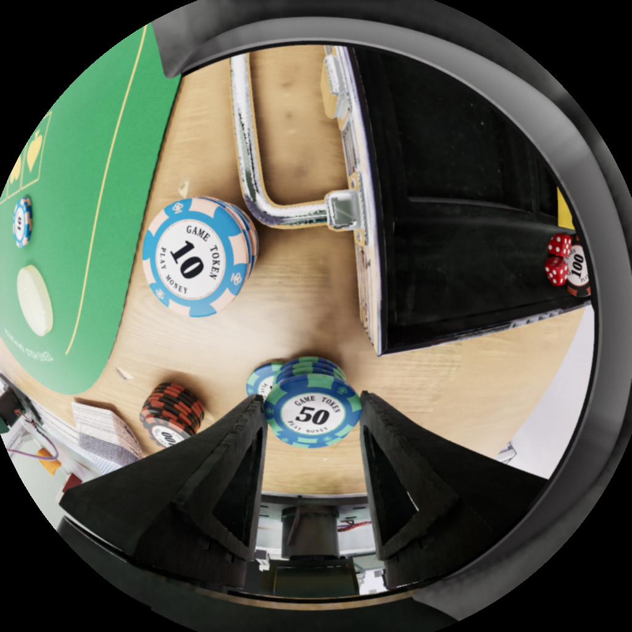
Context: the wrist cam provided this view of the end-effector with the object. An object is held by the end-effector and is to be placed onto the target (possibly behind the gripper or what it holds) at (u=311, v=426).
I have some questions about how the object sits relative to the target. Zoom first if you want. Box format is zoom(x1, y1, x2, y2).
zoom(180, 270, 390, 480)
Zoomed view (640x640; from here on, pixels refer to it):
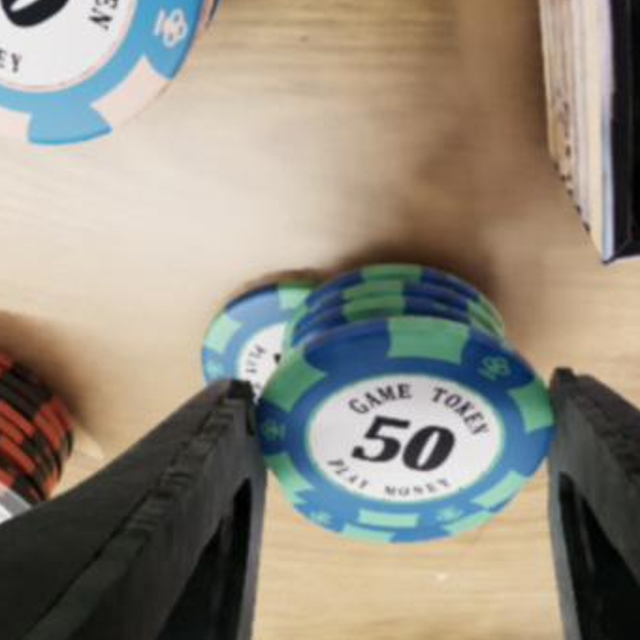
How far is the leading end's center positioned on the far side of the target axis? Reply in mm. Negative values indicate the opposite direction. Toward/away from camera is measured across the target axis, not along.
-16.5
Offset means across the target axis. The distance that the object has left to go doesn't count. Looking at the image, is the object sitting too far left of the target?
No
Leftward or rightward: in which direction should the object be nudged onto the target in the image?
Leftward
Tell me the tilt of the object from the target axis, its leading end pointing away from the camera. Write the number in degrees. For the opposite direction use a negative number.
1
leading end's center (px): (404,427)
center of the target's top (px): (401,477)
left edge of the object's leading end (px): (258,426)
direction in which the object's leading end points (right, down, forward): [-0.03, -0.40, 0.92]
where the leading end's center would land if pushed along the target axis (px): (403,405)
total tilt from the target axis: 1°
